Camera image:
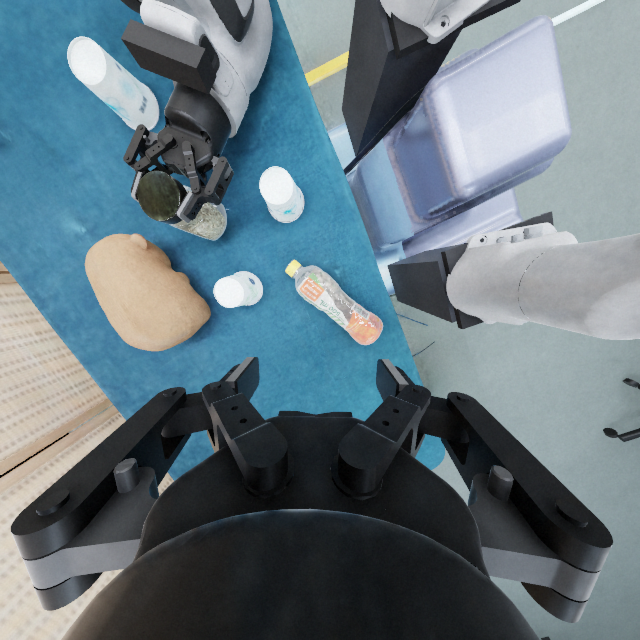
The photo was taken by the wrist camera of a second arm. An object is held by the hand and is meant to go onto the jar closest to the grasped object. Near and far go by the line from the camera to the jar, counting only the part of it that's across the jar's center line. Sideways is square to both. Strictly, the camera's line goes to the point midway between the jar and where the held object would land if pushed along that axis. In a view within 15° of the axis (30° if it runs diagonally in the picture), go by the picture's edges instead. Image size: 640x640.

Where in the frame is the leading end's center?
(168, 201)
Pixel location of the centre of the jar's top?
(175, 206)
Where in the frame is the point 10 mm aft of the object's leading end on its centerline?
(162, 198)
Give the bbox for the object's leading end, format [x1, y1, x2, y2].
[148, 176, 189, 224]
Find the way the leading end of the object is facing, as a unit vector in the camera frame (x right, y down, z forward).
[0.09, -0.19, 0.98]
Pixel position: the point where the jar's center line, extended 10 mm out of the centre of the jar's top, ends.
(171, 204)
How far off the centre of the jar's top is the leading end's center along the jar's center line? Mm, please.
9.3 mm
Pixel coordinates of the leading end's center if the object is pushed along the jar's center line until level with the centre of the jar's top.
(173, 203)
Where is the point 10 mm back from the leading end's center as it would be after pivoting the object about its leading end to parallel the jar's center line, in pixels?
(163, 198)
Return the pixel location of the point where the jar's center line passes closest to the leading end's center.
(171, 204)
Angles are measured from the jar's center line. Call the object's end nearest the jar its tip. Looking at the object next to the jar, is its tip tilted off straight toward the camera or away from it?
Its tip is tilted off toward the camera.
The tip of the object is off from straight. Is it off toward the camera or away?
toward
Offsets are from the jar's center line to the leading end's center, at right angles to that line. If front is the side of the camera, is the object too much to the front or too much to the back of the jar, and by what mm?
Too much to the back, 4.8 mm.
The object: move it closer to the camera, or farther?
Closer
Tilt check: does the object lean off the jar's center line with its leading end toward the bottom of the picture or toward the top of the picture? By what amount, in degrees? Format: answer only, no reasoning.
0°
